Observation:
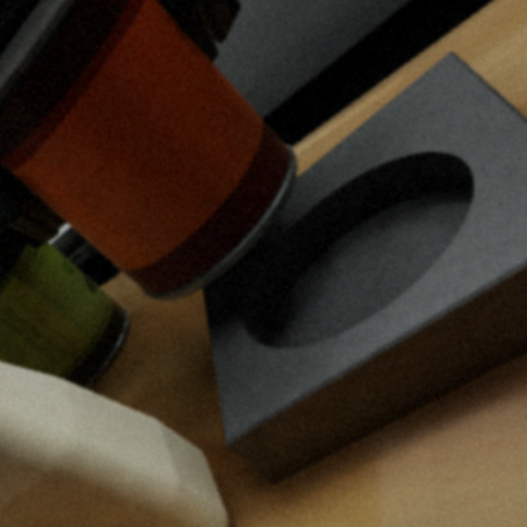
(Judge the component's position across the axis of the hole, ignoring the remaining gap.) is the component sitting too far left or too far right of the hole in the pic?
too far left

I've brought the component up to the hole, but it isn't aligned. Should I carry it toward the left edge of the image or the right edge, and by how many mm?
The right edge, 14 mm

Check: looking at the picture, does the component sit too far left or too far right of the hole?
Too far left

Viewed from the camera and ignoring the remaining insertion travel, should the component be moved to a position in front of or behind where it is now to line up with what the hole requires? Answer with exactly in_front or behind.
in_front

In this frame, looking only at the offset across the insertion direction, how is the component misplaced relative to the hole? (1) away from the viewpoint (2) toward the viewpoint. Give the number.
1

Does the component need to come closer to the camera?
Yes.
